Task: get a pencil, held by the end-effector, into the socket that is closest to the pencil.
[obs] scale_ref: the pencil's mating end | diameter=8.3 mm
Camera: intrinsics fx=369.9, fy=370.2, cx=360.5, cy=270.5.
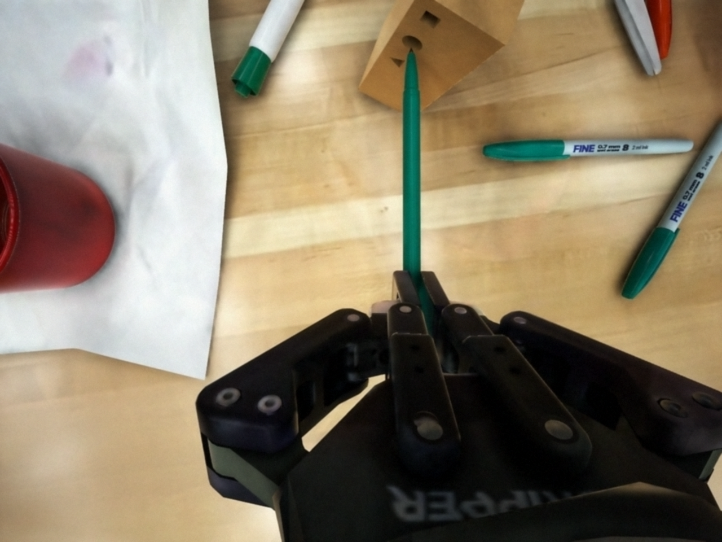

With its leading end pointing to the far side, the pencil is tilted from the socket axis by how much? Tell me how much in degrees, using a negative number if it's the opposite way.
5
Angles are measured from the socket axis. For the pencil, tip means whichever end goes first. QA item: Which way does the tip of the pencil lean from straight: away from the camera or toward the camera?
The tip leans 5° away from the camera.
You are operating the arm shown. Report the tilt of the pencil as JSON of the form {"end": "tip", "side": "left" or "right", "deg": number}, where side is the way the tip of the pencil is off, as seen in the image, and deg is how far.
{"end": "tip", "side": "left", "deg": 21}
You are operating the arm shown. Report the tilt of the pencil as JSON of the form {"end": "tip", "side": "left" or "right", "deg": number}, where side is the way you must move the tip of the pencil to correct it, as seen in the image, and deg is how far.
{"end": "tip", "side": "right", "deg": 21}
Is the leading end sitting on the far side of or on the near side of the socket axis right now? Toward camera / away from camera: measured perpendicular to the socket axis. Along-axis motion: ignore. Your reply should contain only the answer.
Far side
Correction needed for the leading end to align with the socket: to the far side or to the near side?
Near side
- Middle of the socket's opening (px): [412, 43]
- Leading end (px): [411, 47]
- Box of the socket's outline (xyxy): [402, 35, 422, 50]
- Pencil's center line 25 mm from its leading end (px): [411, 99]
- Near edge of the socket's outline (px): [414, 37]
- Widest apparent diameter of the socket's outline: 22 px
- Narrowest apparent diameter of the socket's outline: 13 px
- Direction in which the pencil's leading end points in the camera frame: [0.00, -1.00, 0.03]
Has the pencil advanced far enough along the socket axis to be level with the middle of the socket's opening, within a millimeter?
Yes
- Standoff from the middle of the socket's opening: 0.2 mm
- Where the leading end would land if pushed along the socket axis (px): [411, 47]
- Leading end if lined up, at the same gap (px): [411, 43]
